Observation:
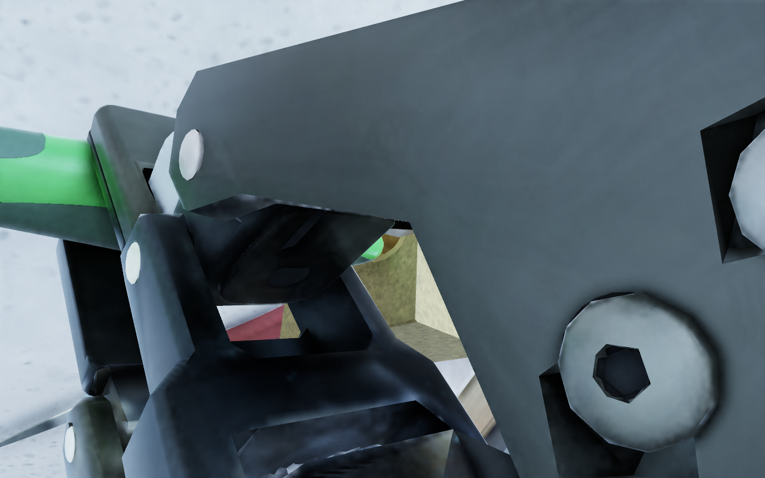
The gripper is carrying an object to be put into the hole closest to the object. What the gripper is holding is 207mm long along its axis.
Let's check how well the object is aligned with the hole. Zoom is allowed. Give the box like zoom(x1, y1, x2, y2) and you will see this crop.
zoom(310, 120, 490, 300)
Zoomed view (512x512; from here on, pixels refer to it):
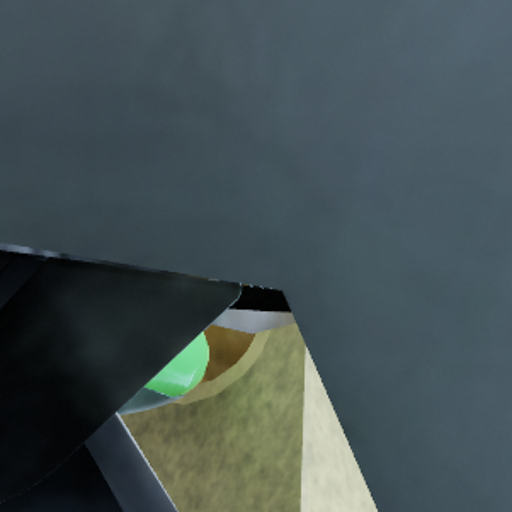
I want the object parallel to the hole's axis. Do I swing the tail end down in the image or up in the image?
Up
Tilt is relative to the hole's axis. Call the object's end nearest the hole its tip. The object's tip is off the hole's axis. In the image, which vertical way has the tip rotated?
Up
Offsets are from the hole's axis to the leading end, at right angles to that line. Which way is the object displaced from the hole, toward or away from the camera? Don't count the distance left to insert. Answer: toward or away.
toward
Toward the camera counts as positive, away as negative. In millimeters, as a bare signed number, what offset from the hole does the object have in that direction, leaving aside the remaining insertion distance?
5.7
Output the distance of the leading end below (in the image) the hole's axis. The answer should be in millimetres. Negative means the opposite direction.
+4.5
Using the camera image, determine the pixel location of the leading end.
(197, 357)
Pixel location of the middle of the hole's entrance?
(208, 310)
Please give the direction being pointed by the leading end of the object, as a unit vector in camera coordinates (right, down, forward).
[0.74, 0.14, 0.66]
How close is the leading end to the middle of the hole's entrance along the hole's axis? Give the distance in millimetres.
3.2 mm
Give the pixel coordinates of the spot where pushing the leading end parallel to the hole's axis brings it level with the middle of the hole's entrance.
(220, 369)
